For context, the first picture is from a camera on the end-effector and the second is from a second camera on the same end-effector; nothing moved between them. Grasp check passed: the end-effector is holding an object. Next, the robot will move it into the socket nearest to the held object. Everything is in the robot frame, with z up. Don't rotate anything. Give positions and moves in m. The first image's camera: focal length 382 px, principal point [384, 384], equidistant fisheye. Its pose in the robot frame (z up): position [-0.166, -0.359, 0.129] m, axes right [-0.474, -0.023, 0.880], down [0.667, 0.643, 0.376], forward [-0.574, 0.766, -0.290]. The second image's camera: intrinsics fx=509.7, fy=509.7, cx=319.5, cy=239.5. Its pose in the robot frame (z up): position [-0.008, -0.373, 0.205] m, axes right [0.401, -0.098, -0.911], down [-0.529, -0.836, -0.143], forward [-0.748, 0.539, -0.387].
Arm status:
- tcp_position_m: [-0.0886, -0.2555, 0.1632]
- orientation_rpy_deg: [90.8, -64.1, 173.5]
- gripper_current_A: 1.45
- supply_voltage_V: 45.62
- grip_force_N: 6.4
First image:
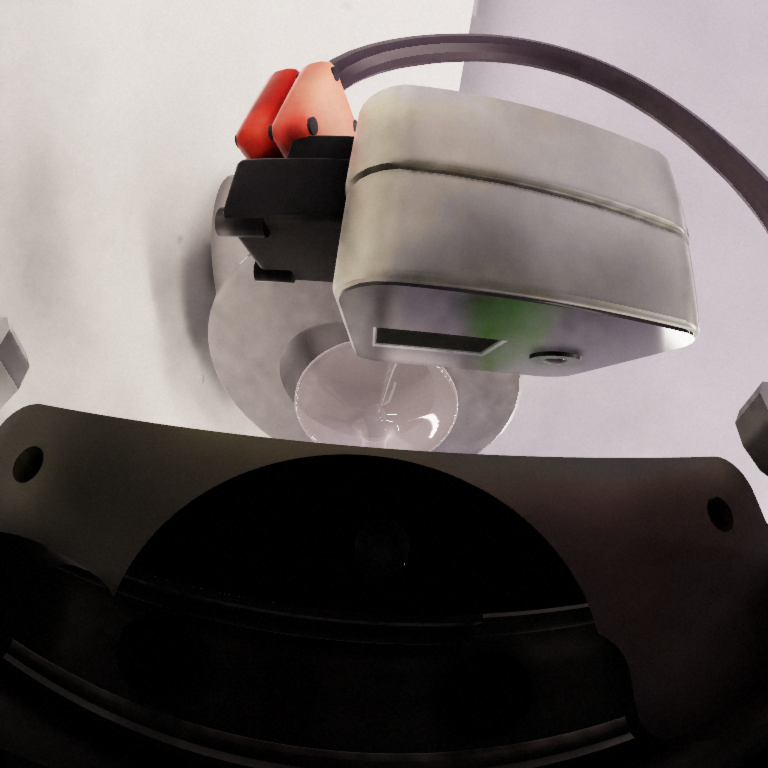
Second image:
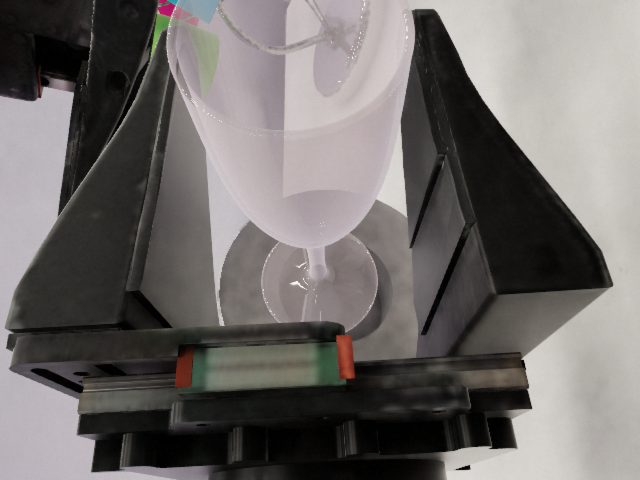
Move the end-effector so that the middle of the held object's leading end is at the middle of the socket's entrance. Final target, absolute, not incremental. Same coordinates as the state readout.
[-0.0933, -0.2556, 0.1496]
